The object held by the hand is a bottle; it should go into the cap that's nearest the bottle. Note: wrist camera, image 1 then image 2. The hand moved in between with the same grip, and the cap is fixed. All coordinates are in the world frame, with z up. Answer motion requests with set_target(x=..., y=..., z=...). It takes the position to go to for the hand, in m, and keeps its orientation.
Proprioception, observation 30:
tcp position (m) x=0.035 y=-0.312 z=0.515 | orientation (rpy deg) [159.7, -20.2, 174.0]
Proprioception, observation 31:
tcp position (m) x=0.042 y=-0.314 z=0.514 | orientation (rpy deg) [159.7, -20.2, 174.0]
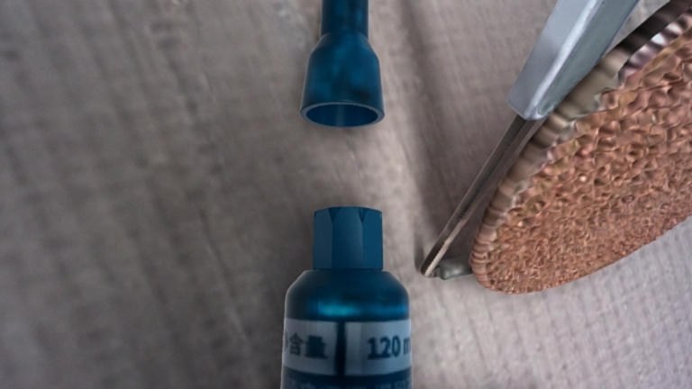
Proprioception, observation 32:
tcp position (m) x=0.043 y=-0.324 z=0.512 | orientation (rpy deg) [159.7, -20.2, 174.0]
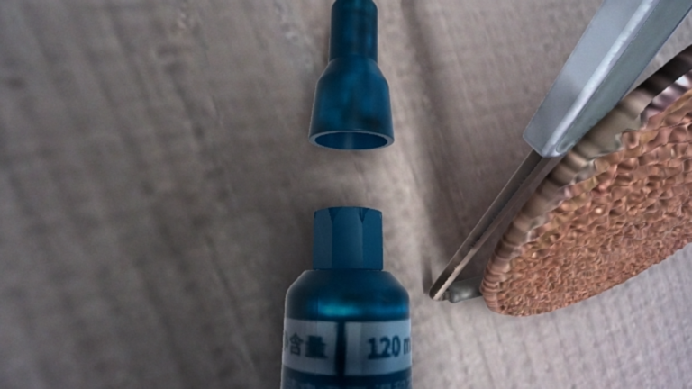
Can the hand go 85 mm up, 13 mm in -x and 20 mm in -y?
set_target(x=0.030, y=-0.344, z=0.597)
